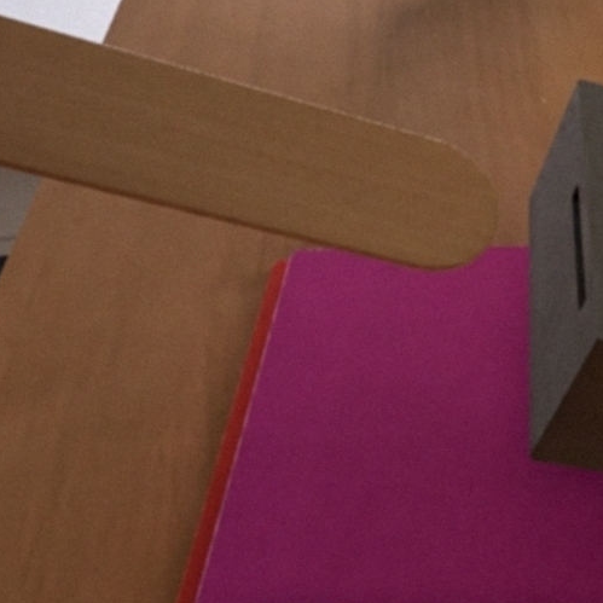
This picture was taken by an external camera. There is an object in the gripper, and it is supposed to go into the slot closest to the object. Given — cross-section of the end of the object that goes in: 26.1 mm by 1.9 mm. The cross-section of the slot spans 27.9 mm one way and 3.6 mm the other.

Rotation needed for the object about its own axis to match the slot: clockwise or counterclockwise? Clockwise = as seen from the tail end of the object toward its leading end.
counterclockwise

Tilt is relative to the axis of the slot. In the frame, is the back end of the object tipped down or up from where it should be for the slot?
up

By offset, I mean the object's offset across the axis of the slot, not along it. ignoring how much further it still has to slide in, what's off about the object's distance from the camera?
it's too far

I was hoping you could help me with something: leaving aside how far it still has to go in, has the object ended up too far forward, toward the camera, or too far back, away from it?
back

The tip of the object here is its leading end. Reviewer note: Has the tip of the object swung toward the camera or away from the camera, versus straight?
The tip has swung 3.1° away from the camera.

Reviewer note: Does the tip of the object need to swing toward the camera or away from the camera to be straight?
The tip needs to swing 3.1° toward the camera.

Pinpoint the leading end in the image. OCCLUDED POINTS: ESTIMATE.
(497,220)

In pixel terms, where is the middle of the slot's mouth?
(578,244)

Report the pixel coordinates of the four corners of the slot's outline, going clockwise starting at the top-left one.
(578,182), (586,300), (578,314), (571,196)

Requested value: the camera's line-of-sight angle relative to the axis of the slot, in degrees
74.6°

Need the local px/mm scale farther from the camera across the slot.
1.6

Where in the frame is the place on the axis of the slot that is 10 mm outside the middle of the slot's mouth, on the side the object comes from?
(522,232)

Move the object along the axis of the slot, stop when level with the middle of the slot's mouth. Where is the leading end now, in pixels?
(574,237)
